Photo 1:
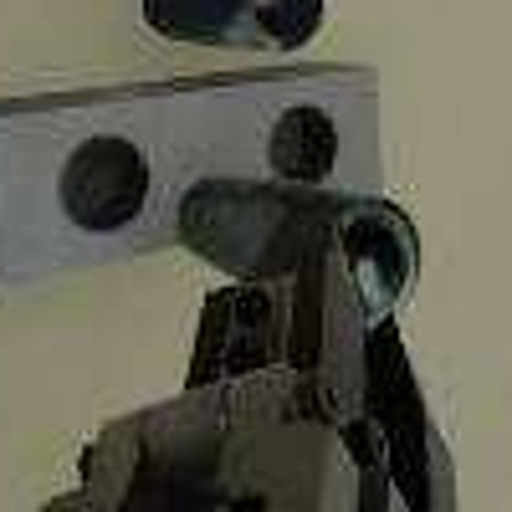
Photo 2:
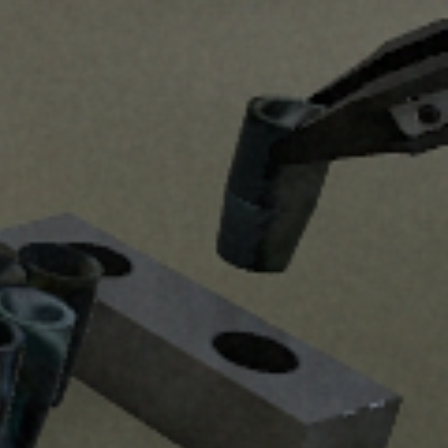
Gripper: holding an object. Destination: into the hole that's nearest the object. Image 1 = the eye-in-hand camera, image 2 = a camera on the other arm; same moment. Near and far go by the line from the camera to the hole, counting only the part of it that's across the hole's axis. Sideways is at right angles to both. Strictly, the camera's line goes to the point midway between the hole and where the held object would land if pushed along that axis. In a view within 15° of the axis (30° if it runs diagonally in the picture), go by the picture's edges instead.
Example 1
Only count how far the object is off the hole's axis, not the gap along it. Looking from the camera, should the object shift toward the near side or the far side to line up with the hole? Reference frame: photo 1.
Near side
